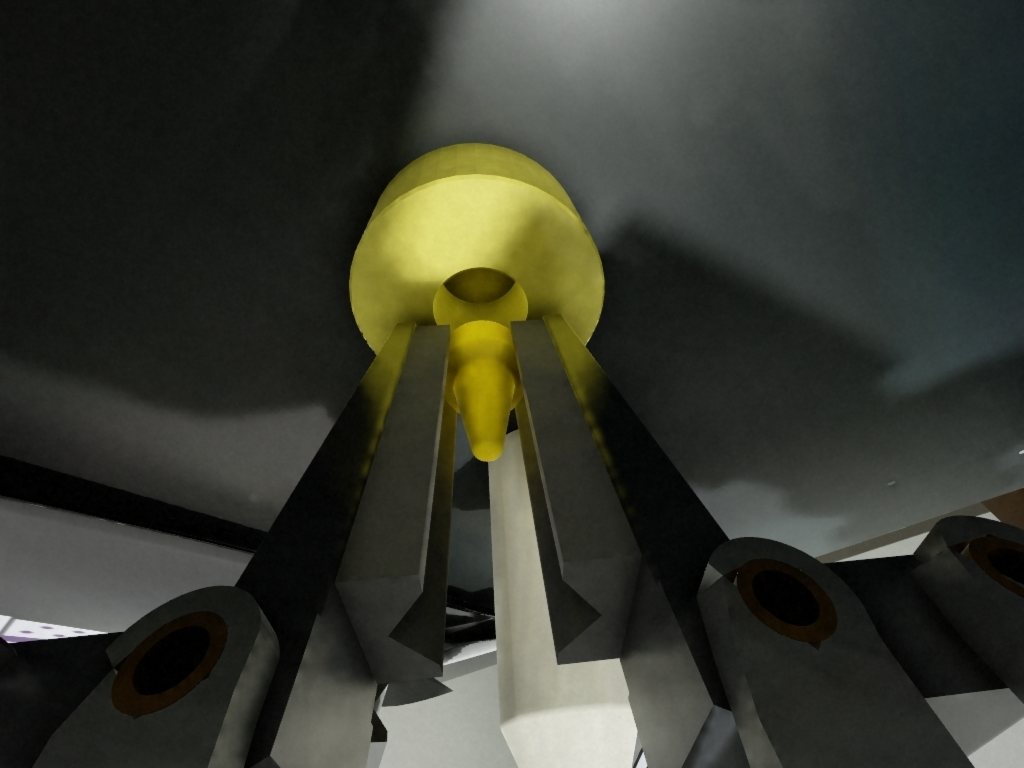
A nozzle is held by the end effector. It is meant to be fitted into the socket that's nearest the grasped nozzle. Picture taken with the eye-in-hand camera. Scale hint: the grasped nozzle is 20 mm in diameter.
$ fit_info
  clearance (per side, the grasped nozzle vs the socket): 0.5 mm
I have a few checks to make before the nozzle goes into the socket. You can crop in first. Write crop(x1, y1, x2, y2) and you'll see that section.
crop(300, 200, 640, 540)
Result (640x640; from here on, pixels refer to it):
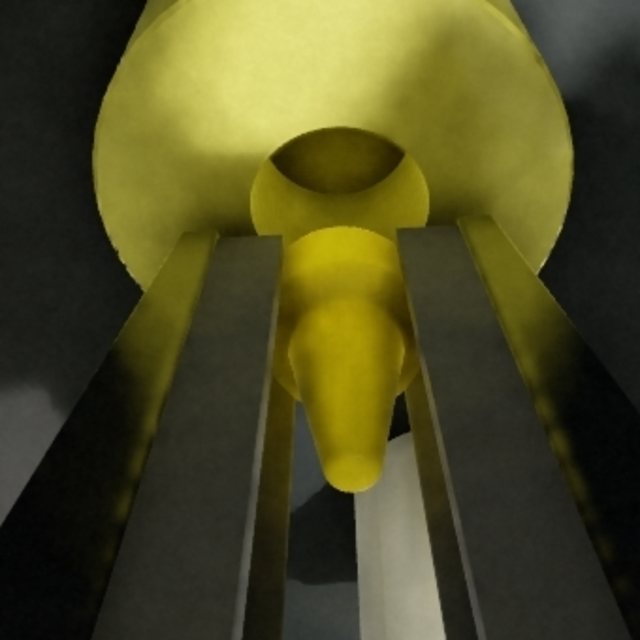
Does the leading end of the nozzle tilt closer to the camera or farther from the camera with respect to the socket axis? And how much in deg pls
farther, 12 degrees
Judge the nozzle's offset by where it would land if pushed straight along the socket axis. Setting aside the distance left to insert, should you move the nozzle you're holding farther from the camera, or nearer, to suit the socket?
Nearer
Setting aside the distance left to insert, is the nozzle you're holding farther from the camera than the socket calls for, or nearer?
Farther
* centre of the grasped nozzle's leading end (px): (343, 298)
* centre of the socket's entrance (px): (340, 209)
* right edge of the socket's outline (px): (429, 205)
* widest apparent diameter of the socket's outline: 178 px
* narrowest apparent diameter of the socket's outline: 152 px
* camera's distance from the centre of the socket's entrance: 9.1 cm
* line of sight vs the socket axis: 33 degrees
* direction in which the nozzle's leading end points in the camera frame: [-0.09, -0.51, 0.85]
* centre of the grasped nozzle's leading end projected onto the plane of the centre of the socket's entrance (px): (343, 287)
